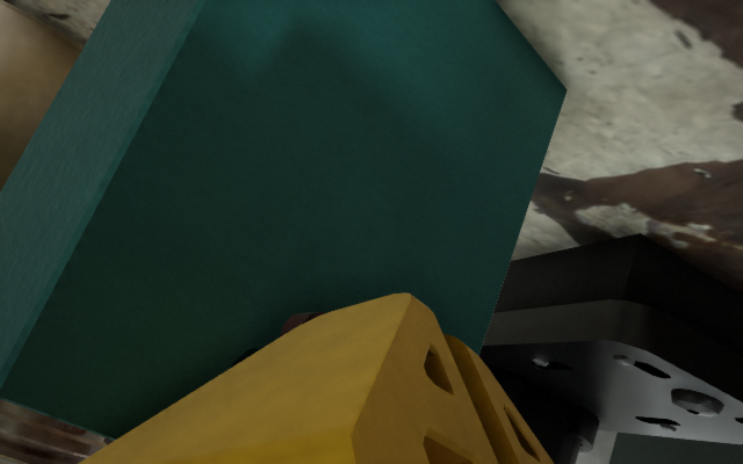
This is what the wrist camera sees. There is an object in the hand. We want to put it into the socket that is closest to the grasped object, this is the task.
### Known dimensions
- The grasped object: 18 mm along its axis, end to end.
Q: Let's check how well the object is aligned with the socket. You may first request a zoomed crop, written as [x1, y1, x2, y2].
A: [160, 184, 440, 464]
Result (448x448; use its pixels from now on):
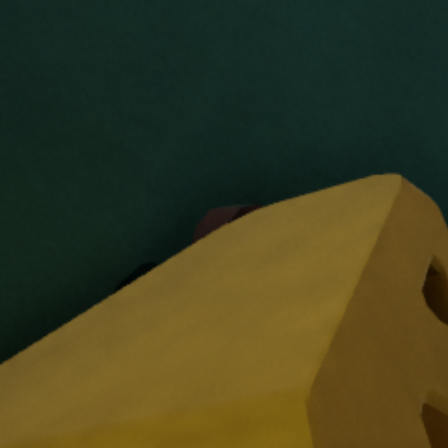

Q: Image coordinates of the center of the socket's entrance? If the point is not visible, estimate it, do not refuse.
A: (156, 323)

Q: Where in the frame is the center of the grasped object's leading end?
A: (226, 260)

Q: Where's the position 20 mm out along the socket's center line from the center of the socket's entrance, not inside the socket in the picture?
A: (333, 373)

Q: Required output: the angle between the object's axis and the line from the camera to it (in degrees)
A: 48.5

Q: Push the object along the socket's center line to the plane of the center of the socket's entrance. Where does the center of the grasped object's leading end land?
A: (179, 251)

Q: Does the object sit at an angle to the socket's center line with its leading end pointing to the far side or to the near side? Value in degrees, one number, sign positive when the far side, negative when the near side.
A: -6.9

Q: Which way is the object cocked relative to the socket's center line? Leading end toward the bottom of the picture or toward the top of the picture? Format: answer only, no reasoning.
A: down

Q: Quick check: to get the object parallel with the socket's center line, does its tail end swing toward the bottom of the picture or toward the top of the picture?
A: down
